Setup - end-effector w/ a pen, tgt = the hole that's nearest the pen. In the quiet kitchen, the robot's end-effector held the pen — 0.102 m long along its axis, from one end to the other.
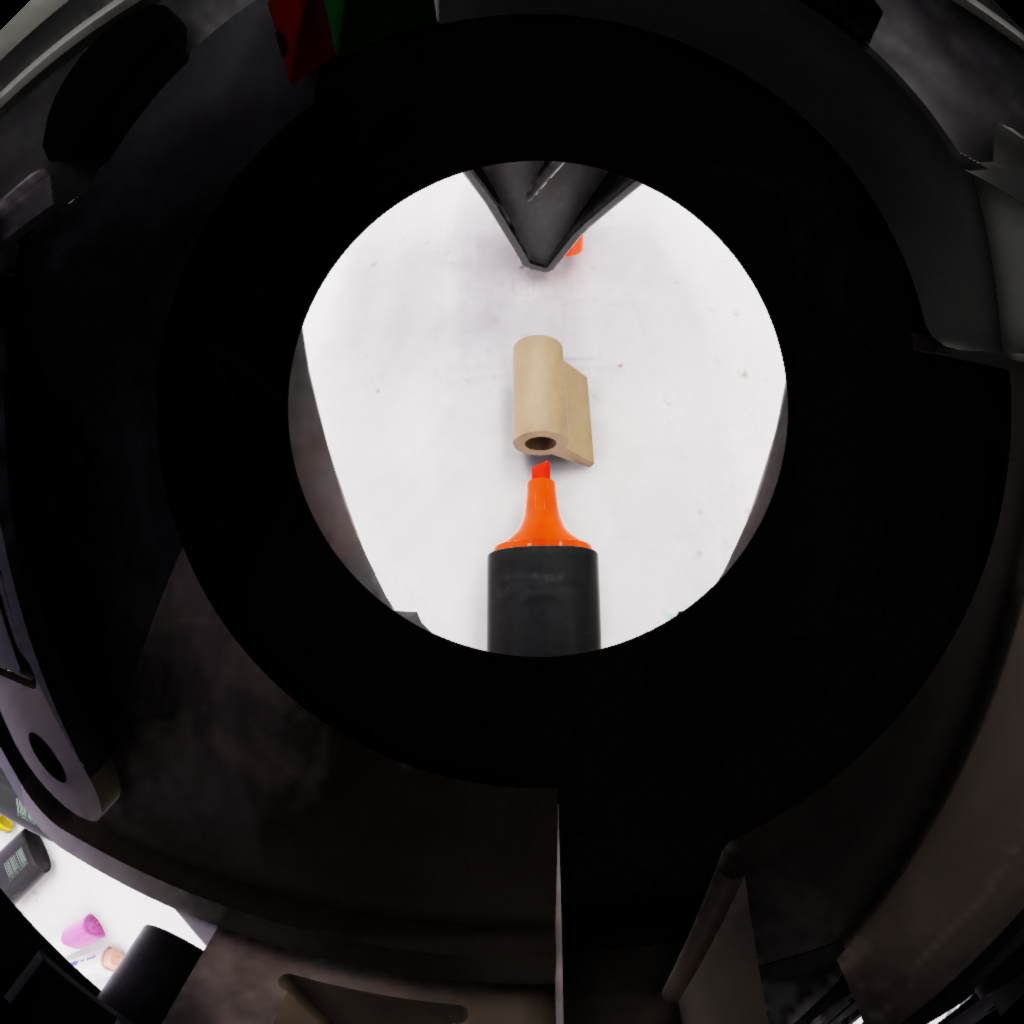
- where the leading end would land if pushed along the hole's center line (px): (540, 433)
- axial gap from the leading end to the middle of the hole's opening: 9.0 mm
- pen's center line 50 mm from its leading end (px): (544, 645)
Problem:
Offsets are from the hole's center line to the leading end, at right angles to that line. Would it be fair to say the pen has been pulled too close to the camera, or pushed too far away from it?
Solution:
pulled
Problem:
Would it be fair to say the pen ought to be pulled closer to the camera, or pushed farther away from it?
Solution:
pushed
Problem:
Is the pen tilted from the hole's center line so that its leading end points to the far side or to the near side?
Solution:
far side
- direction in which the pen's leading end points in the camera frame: [0.01, -0.91, 0.42]
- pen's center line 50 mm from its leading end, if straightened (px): (544, 647)
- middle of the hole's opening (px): (540, 443)
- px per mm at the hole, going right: 3.4
